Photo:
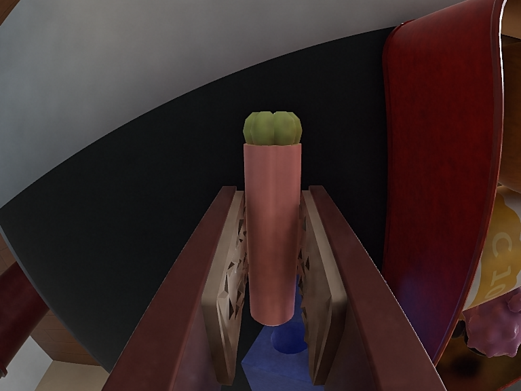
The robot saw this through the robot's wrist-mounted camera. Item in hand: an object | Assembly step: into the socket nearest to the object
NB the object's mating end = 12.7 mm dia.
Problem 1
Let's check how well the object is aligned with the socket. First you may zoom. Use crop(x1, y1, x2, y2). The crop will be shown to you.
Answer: crop(120, 111, 400, 391)
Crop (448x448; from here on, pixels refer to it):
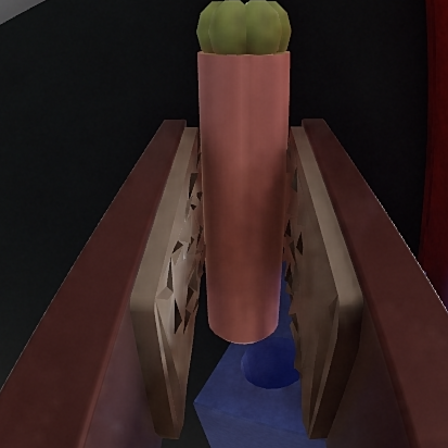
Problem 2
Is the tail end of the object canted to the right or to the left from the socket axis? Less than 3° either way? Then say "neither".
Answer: Right
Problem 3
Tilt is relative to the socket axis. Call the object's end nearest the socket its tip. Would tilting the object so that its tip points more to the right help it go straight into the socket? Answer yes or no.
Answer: yes
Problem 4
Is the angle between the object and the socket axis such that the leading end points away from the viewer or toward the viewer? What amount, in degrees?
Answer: 6° toward
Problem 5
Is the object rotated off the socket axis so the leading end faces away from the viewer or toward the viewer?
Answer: Toward
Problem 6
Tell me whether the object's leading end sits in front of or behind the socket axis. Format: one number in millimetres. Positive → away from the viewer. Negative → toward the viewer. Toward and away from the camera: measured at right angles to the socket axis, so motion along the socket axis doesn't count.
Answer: -2.0
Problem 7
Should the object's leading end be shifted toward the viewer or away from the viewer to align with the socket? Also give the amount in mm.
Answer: 2.0 mm away
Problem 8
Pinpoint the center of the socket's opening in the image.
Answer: [274, 361]
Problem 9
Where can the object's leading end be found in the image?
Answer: [243, 325]
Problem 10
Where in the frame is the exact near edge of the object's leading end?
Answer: [246, 349]
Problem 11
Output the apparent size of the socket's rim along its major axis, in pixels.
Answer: 68
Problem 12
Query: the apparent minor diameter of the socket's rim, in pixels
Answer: 51
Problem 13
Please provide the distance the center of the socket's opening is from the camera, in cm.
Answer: 9.4 cm
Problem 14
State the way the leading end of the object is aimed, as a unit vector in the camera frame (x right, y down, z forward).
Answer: [0.01, 0.96, 0.26]
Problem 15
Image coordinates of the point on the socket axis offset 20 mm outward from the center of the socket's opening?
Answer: [265, 294]
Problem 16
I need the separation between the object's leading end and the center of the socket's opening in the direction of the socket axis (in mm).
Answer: 14.8
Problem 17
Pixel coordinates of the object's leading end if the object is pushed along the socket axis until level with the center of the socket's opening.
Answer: [252, 372]
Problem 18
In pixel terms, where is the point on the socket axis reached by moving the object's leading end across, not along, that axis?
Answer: [267, 314]
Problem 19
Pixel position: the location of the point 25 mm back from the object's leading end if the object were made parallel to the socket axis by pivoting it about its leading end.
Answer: [221, 212]
